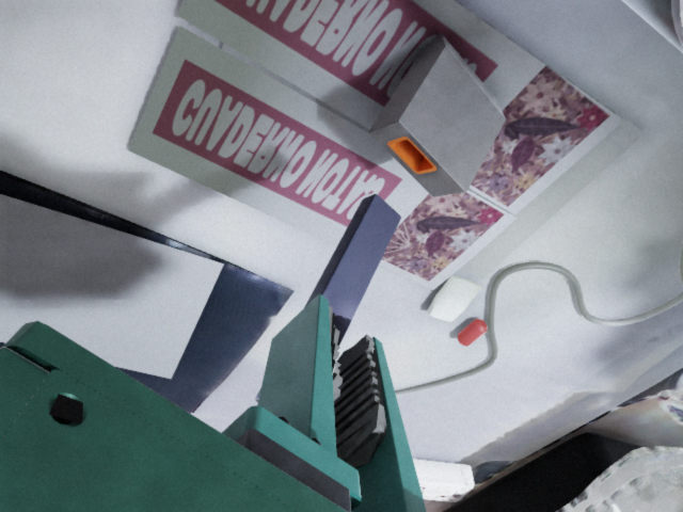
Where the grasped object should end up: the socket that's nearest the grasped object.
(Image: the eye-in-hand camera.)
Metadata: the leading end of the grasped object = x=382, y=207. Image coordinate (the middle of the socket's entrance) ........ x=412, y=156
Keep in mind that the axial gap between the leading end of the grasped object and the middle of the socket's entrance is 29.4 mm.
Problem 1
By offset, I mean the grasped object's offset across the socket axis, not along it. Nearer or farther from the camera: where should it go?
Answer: farther
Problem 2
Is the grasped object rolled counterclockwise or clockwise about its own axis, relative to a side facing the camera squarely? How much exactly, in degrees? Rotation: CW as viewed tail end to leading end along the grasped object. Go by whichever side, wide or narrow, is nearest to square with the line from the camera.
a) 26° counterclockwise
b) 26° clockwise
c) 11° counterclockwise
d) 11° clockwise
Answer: b
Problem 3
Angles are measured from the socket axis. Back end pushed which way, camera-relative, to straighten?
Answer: Away from the camera.
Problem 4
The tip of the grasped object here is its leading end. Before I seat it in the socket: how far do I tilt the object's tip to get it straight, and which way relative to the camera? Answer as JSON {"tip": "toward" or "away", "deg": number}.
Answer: {"tip": "toward", "deg": 8}
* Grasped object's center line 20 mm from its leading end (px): x=362, y=245
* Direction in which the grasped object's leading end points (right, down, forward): [0.42, -0.79, 0.44]
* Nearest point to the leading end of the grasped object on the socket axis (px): x=380, y=209
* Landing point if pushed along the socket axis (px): x=414, y=154
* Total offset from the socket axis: 2.6 mm
